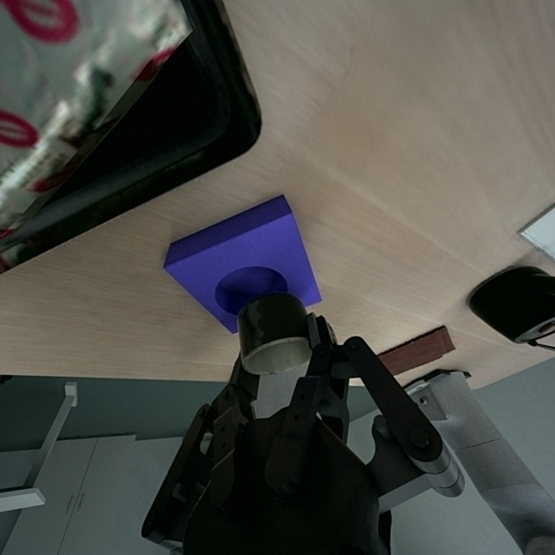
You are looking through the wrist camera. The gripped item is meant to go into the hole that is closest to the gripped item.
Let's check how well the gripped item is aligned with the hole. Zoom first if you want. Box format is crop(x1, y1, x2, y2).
crop(150, 230, 310, 390)
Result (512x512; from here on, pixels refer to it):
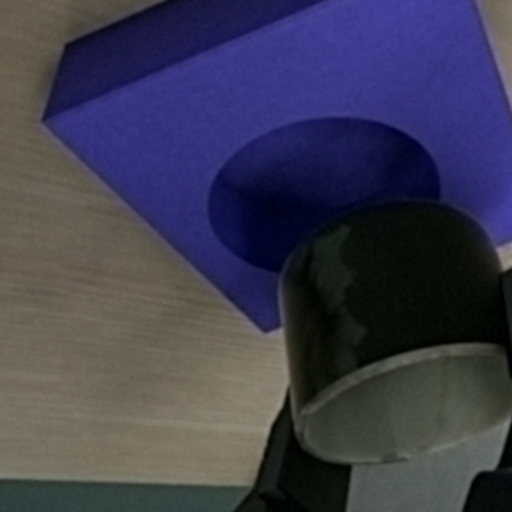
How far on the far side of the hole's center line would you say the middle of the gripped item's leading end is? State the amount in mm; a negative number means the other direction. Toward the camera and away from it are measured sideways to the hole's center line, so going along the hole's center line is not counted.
13.6
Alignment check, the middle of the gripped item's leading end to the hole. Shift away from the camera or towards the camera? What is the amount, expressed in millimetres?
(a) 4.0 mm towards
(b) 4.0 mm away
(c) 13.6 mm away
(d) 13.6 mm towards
d
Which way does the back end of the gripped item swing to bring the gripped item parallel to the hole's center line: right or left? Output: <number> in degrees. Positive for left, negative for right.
2
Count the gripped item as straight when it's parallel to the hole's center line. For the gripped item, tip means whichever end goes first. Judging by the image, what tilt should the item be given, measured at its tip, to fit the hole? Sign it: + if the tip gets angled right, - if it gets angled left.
2°
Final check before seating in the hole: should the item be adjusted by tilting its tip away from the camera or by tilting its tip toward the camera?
It should be adjusted by tilting its tip 3° away from the camera.
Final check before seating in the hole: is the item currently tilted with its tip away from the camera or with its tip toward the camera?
It is tilted with its tip 3° toward the camera.
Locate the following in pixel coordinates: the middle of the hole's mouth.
(327, 205)
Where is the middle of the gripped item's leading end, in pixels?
(384, 256)
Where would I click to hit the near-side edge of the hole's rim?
(309, 118)
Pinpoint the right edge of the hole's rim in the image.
(441, 185)
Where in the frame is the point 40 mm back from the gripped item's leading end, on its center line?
(417, 397)
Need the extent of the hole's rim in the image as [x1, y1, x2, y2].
[207, 116, 440, 276]
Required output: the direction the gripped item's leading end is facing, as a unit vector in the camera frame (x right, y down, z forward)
[-0.21, -0.71, 0.67]
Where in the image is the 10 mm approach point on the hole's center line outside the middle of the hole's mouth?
(331, 234)
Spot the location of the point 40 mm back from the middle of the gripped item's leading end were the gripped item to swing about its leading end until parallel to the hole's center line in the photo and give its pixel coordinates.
(412, 394)
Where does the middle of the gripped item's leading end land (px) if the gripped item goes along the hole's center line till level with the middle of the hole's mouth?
(379, 229)
